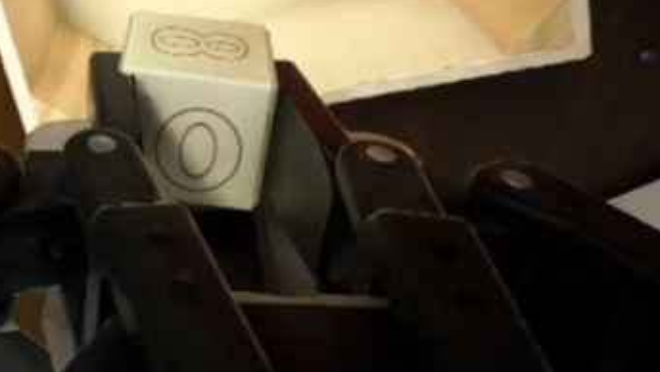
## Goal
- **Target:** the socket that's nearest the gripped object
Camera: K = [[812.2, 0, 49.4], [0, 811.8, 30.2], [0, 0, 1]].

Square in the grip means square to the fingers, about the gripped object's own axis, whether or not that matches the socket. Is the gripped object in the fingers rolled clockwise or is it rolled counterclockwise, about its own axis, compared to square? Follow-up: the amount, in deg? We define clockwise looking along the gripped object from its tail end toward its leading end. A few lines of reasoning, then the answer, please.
Across its leading end, its midline runs from (114, 154) to (254, 173)
Square in the fingers, that would run from (114, 161) to (252, 166)
So it's rolled about 10° clockwise
Answer: 10° clockwise
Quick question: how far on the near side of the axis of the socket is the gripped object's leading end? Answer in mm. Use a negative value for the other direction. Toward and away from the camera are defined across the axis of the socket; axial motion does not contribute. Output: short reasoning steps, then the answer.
Leading end at (183, 164), socket at (184, 253)
Gap along the axis ≈ 23.8 mm
Pushed straight in, it lands at (198, 252)
Its miss has a component of 1.4 px to the near side
Scale that way ≈ 2.71 px/mm
Offset = 1.4 / 2.71 = 0.5 mm
Answer: +0.5
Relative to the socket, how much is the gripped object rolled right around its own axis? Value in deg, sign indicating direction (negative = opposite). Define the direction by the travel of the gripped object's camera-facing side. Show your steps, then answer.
Across its leading end, its midline runs from (114, 154) to (254, 173)
Matched to the socket, that would run from (114, 156) to (253, 171)
So it's rolled about 3° left
Answer: -3
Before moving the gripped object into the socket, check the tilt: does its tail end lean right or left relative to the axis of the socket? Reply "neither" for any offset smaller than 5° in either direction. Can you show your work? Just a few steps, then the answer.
Leading end at (183, 164)
20 mm back along its center line: (195, 85)
If it were straight, that would be at (169, 82)
The difference has a component of 24.6 px right
At about 4.8 px/mm, that's 24.6 / 4.8 = 5.1 mm
Its tail end leans asin(5.1 / 20) = 15° that way, so its leading end points left
Answer: right
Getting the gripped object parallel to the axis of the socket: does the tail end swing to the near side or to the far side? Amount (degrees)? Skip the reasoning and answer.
4° to the far side
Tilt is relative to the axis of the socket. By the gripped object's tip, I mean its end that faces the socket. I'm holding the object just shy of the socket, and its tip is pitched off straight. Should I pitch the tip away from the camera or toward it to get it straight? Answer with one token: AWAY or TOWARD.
TOWARD
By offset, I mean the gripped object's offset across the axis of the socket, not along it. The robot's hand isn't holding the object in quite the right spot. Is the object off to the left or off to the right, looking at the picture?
It's off to the right.
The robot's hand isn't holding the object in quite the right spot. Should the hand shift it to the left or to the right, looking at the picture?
It should shift it to the left.
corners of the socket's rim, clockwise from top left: (115, 220), (251, 206), (268, 293), (108, 306)
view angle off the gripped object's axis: 56°
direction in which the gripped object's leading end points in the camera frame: [-0.05, 0.90, 0.43]
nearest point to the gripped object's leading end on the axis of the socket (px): (169, 165)
